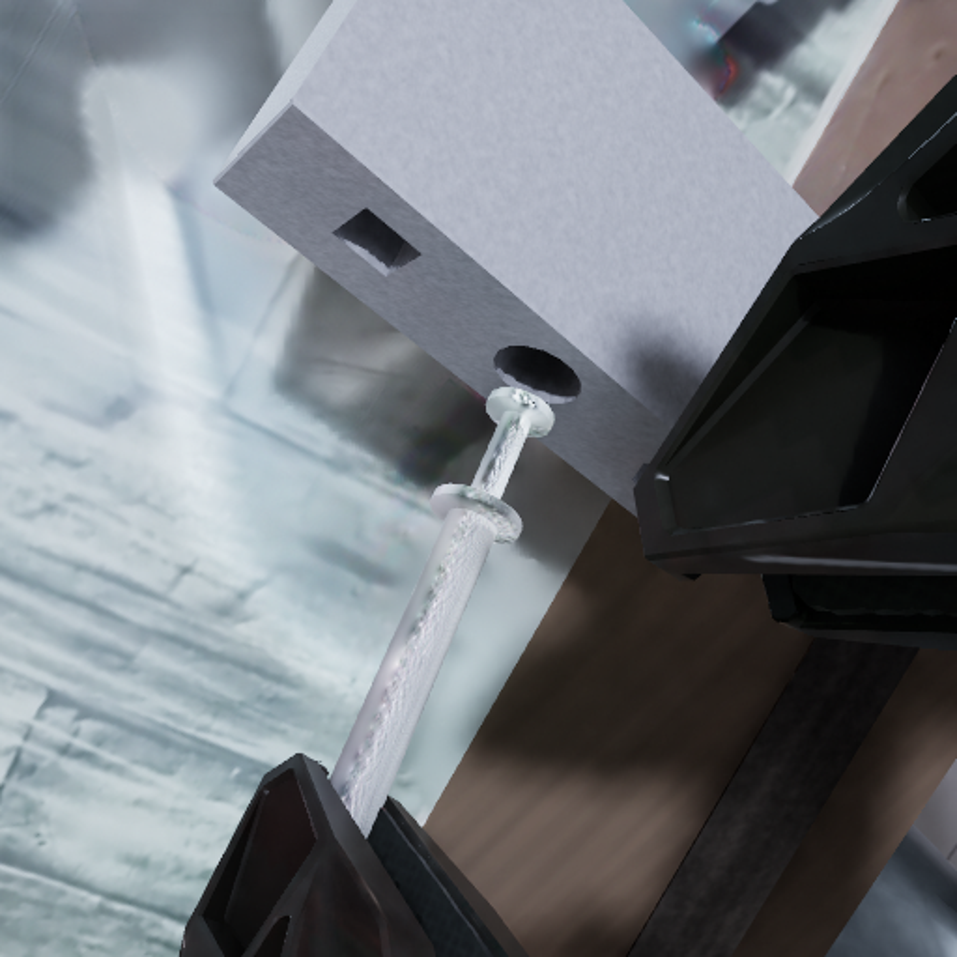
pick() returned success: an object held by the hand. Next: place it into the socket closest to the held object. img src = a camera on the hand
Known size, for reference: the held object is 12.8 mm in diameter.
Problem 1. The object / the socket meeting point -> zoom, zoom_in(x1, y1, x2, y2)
zoom_in(310, 190, 820, 700)
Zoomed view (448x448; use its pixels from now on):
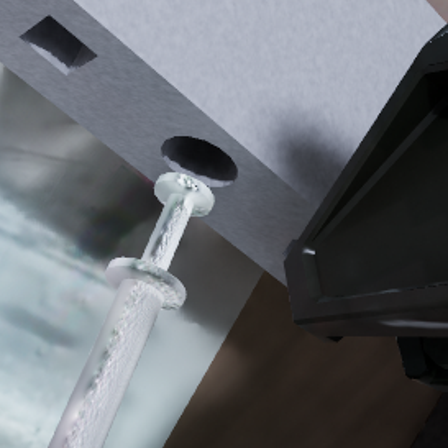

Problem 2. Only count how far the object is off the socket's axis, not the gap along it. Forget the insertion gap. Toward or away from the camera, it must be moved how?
Away from the camera

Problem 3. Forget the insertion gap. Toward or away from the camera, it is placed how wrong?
Too much toward the camera

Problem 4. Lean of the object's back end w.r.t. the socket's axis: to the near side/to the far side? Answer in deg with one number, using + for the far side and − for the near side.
-1

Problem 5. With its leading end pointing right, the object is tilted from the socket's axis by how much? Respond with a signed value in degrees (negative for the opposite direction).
0

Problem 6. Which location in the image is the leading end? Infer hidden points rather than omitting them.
(185, 191)

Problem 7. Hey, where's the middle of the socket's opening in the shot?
(199, 162)

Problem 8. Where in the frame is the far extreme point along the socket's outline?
(190, 181)

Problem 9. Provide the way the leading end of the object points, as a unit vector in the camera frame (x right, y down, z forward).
[0.36, -0.83, 0.43]

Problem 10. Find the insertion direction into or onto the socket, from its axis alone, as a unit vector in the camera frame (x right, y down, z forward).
[0.37, -0.83, 0.41]

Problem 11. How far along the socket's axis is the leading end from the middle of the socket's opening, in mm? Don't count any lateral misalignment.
8.4 mm

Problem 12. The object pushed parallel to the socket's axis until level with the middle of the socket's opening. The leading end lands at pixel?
(203, 150)

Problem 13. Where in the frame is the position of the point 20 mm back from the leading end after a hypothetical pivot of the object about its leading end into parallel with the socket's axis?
(140, 296)
